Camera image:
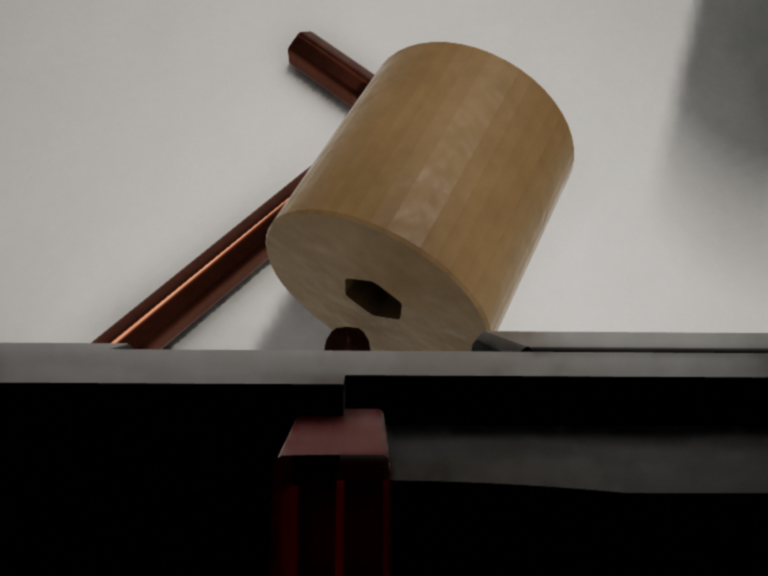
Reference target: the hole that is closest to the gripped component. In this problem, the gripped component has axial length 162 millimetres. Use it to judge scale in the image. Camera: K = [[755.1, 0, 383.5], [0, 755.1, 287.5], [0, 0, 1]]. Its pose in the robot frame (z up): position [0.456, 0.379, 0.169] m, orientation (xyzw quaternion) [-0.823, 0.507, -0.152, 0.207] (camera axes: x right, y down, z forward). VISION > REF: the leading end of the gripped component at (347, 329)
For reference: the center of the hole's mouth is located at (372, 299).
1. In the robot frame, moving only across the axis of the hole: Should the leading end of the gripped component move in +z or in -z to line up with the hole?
+z

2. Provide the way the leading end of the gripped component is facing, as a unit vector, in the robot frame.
[0.87, 0.43, 0.25]

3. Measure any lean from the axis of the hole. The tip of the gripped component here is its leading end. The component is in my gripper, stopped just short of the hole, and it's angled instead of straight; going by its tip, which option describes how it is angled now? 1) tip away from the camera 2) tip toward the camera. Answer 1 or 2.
2

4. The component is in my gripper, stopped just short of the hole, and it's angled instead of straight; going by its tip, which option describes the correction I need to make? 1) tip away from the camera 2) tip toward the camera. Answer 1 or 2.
1

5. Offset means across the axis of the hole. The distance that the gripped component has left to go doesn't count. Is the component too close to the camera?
No.

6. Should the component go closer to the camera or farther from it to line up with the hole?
Closer

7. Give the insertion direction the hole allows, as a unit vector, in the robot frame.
[1.00, 0.00, 0.00]

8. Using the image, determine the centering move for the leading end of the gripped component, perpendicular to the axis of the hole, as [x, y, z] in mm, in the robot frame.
[0.0, -2.0, 3.7]

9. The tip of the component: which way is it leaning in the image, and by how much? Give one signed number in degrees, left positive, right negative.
28.1°

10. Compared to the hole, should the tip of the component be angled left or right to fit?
Right.

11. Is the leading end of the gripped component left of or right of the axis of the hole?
Left

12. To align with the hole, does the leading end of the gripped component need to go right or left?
Right

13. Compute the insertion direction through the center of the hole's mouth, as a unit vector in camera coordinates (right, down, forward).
[0.44, -0.77, 0.46]

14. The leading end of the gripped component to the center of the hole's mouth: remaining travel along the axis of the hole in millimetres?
5.4 mm

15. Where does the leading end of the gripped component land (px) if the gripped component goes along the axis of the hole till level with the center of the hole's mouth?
(362, 304)

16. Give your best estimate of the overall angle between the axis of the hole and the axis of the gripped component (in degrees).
29.6
